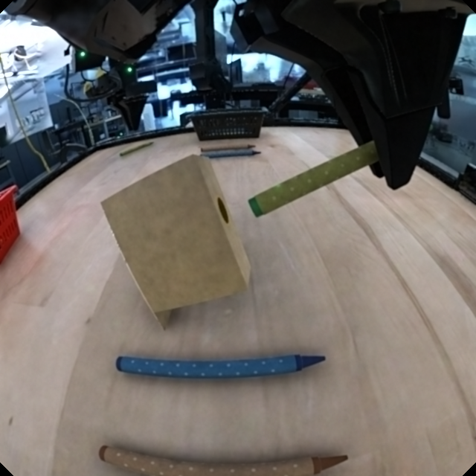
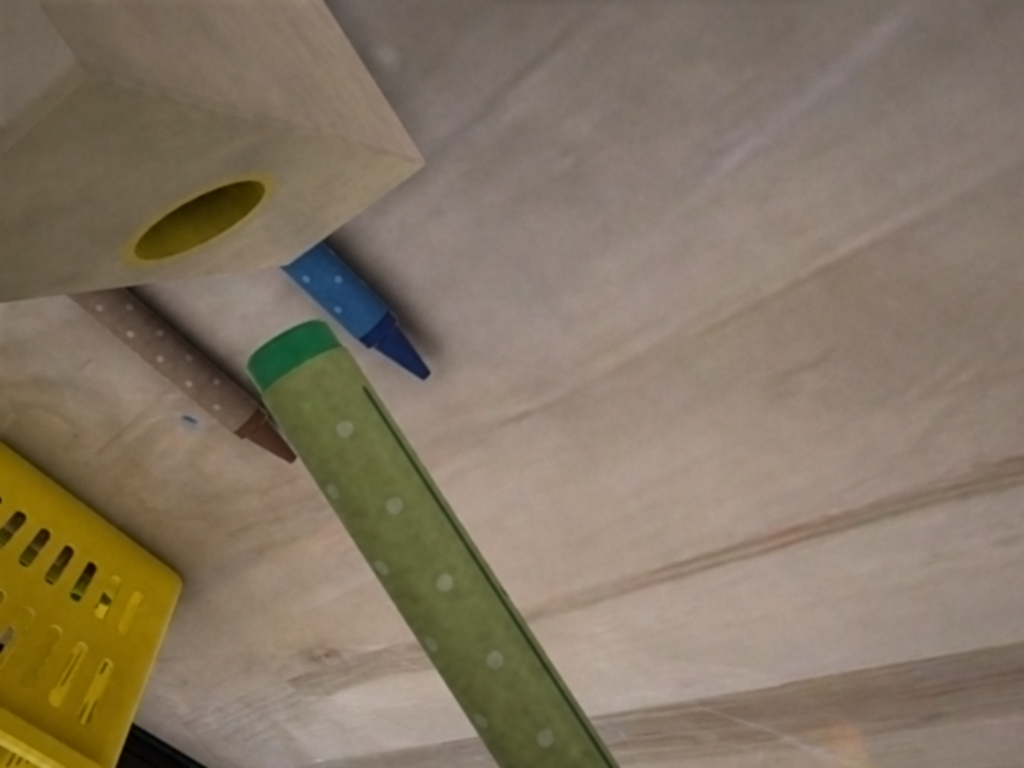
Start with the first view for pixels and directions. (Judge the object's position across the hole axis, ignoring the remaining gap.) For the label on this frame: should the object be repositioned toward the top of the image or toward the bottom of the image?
Top
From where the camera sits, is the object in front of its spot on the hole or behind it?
in front
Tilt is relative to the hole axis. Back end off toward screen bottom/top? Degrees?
Toward screen top, 7°
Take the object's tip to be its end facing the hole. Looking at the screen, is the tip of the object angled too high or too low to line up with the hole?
Too low
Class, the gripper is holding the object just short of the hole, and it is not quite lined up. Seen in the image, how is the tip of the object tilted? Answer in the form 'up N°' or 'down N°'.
down 7°
